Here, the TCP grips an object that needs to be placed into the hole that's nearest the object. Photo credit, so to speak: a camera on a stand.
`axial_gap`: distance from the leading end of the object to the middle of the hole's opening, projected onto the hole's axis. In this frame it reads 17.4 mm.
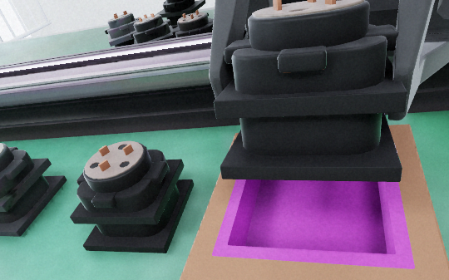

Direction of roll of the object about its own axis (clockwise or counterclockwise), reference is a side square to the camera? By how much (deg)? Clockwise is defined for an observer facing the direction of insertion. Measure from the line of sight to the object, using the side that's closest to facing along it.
4 degrees clockwise

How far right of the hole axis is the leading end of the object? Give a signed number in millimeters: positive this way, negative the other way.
+1

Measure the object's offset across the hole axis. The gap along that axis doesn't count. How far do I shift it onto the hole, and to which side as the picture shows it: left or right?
1 mm to the left

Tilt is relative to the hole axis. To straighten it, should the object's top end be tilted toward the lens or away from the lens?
Toward the lens, 10 degrees.

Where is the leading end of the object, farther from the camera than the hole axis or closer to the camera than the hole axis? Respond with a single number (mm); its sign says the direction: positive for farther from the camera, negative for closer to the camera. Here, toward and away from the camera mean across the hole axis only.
+1

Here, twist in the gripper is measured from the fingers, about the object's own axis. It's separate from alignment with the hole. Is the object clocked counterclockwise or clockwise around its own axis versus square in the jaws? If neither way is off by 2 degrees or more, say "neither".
counterclockwise

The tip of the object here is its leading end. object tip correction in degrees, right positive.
3

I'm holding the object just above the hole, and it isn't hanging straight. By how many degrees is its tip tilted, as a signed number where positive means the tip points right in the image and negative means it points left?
-3°

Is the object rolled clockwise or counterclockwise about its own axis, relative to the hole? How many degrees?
0 degrees
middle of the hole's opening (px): (310, 189)
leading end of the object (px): (310, 141)
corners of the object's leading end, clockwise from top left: (255, 115), (379, 110), (401, 182), (221, 179)
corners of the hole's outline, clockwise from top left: (255, 147), (379, 143), (396, 254), (227, 245)
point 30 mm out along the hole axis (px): (302, 105)
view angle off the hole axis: 47 degrees
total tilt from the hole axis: 10 degrees
